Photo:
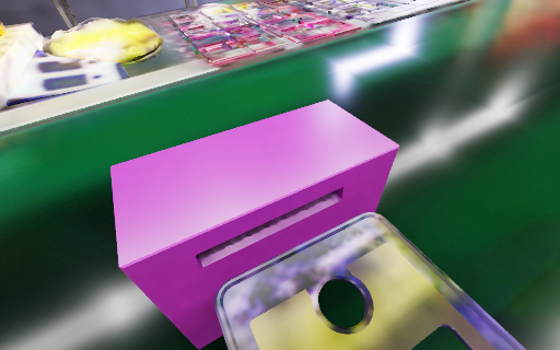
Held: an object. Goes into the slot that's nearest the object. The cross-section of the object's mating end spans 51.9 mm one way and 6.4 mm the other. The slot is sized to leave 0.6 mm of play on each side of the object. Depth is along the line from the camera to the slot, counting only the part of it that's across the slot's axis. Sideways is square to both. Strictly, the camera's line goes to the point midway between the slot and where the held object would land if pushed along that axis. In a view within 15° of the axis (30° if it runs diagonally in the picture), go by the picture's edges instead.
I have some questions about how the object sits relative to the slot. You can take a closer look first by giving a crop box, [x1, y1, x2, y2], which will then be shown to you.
[140, 70, 420, 350]
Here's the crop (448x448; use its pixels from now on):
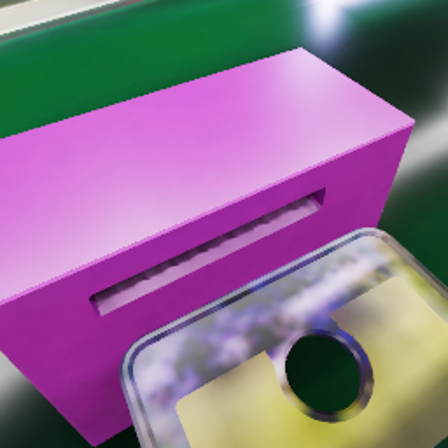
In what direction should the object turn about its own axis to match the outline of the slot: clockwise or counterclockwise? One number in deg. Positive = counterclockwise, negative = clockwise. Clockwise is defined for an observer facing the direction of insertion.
1
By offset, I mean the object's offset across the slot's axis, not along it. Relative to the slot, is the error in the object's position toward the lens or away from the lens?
Toward the lens
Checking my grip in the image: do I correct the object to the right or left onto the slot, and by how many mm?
Left, 2 mm
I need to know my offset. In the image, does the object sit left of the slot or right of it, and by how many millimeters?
Right of it, 2 mm
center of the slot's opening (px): (221, 246)
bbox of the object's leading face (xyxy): [118, 220, 369, 363]
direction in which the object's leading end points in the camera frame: [-0.48, -0.58, 0.66]
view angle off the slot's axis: 58°
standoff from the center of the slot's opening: 14 mm
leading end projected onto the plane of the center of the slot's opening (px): (221, 231)
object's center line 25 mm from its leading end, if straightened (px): (360, 430)
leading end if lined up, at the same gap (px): (257, 299)
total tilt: 1°
